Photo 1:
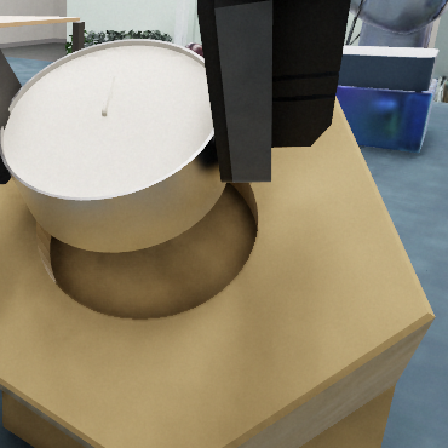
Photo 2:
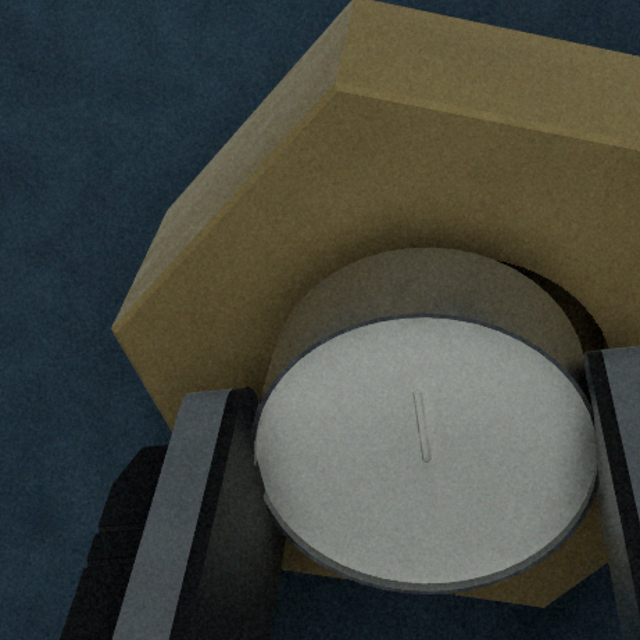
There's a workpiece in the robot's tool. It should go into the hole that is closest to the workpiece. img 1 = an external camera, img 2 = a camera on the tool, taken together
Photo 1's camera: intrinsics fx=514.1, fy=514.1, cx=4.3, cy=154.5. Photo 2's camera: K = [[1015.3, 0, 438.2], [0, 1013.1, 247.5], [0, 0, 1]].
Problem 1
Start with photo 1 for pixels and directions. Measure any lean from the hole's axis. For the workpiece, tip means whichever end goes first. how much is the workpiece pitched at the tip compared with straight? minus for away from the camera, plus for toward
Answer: +4°

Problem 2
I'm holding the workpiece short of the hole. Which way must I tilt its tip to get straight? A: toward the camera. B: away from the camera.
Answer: B

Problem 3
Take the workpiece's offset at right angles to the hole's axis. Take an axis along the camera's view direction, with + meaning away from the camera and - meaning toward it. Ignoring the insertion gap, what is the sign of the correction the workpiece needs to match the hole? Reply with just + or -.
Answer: -

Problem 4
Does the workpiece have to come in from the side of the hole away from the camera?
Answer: Yes

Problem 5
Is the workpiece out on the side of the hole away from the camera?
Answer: Yes
